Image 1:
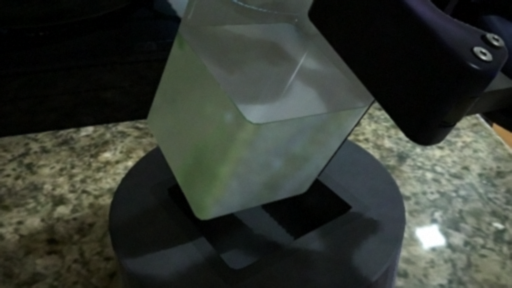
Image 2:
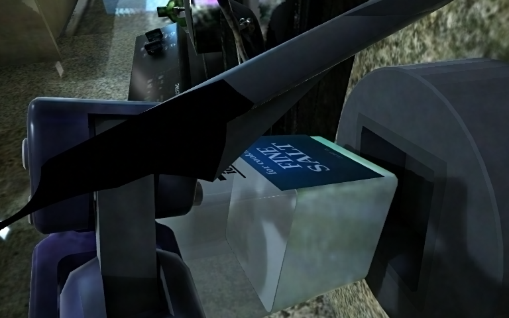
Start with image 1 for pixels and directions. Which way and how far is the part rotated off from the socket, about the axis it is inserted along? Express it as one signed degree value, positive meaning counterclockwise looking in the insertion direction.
-2°
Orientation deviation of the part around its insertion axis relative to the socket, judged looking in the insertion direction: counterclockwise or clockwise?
clockwise
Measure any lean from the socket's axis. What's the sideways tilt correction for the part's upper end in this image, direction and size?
Left, 21°
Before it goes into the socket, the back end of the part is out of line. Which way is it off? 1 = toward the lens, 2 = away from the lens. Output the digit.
1
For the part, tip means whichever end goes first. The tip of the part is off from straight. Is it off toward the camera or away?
away
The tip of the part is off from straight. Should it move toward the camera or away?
toward
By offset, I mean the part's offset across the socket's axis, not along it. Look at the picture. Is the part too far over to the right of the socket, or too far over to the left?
left
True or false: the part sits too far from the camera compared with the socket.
True
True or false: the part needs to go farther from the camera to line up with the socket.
False
